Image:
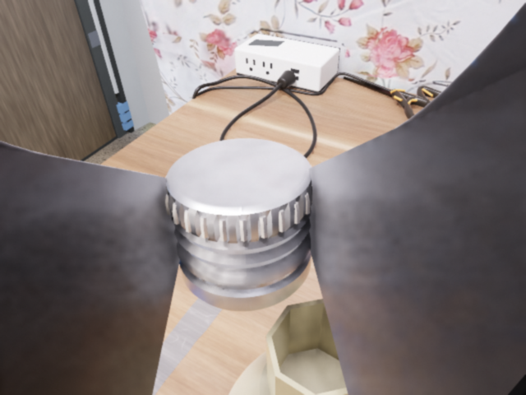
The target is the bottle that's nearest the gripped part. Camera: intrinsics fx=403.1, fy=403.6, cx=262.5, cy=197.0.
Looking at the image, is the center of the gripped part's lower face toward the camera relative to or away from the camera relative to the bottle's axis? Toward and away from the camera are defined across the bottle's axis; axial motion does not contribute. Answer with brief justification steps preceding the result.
Leading end at (246, 263), bottle at (320, 344)
Gap along the axis ≈ 14.0 mm
Pushed straight on, it lands at (248, 295)
Its miss has a component of 46.9 px away from the camera
Scale that way ≈ 3.3 px/mm
Offset = 46.9 / 3.3 = 14.2 mm
=> away

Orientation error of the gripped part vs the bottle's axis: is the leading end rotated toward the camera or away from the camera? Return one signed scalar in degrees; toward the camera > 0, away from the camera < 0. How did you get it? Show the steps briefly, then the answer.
If it were straight, the gripped part would be seen about 39° from end-on
It's seen about 47° from end-on
Its back end leans 47 - 39 = 8° away from the camera, so its leading end points toward the camera
=> +8

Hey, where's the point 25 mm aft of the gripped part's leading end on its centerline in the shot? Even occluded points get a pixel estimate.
(239, 182)

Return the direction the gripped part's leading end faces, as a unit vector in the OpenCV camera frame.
[0.04, 0.83, 0.56]

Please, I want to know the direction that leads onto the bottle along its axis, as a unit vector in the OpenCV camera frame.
[0.02, 0.75, 0.66]

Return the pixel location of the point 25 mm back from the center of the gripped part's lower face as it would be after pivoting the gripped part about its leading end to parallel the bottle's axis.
(241, 190)
